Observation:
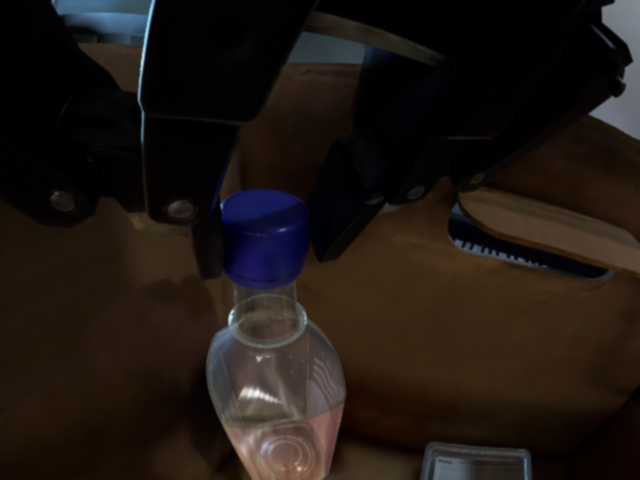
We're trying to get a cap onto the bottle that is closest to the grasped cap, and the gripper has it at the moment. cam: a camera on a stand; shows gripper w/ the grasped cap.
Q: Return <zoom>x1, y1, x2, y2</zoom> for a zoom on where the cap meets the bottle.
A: <zoom>200, 180, 360, 340</zoom>
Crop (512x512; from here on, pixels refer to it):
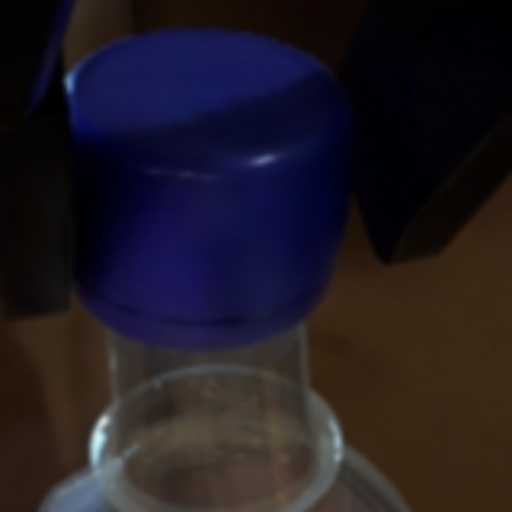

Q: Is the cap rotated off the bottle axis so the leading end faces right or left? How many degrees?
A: left, 4°

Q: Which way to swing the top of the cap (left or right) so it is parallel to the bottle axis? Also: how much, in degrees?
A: left, 4°

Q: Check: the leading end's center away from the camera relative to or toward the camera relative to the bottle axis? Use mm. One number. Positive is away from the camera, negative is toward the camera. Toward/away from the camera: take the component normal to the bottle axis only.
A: -0.5

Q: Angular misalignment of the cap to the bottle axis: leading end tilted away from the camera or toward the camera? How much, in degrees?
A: away, 10°

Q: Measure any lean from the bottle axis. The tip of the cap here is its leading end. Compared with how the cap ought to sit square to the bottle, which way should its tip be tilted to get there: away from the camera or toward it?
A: Toward it
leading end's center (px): (199, 259)
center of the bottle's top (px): (205, 319)
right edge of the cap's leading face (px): (332, 257)
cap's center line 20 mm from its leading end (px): (204, 100)
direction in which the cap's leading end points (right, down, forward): [-0.14, 0.82, 0.56]

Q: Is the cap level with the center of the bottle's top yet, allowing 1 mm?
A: no
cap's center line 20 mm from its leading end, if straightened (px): (190, 85)
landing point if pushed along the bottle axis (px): (203, 322)
